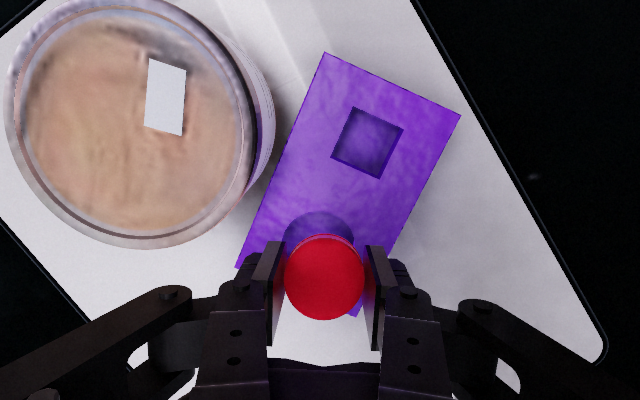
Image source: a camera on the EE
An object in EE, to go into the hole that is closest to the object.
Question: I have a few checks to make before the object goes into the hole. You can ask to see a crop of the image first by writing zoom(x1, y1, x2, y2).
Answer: zoom(240, 180, 400, 340)
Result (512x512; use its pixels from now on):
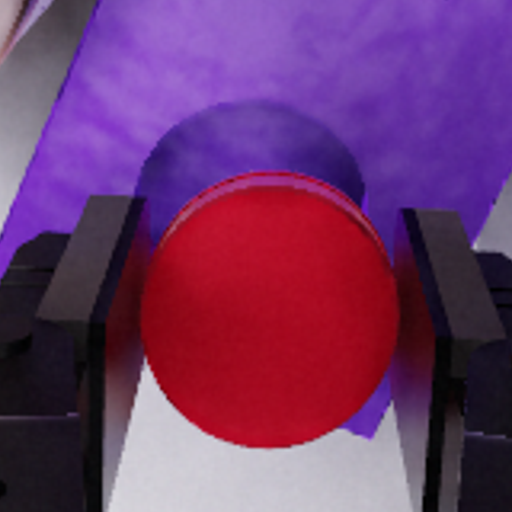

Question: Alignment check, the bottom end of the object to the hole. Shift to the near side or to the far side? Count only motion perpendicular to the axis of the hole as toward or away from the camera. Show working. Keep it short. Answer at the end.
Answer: Leading end at (269, 295), hole at (249, 214)
Gap along the axis ≈ 22.4 mm
Pushed straight in, it lands at (272, 226)
Its miss has a component of 10.4 px to the far side
Scale that way ≈ 6.79 px/mm
Offset = 10.4 / 6.79 = 1.5 mm
Answer: Near side

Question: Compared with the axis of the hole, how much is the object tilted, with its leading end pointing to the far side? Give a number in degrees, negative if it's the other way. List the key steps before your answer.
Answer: If it were straight, the object would be seen about 25° from end-on
It's seen about 11° from end-on
Its tail end leans 25 - 11 = 14° to the near side, so its leading end points to the far side
Answer: 14
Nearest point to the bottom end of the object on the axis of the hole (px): (243, 281)
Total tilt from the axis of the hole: 14 degrees
